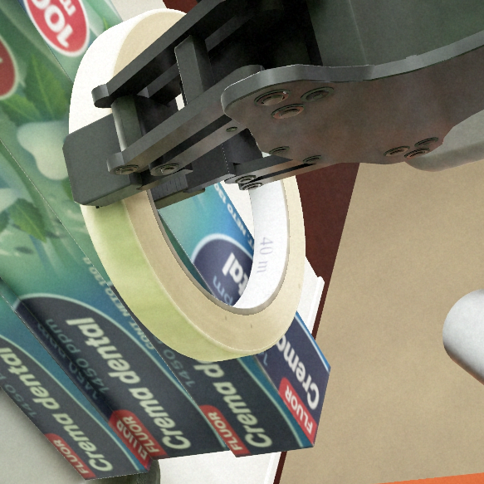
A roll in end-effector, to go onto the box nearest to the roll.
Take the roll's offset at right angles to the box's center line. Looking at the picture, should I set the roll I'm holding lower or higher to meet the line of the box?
lower

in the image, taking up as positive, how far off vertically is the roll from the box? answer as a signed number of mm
+9.5 mm

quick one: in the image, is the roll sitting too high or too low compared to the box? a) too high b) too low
a

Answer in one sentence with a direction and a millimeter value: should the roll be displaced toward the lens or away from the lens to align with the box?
It should be displaced 8.4 mm away from the lens.

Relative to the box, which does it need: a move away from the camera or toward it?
away
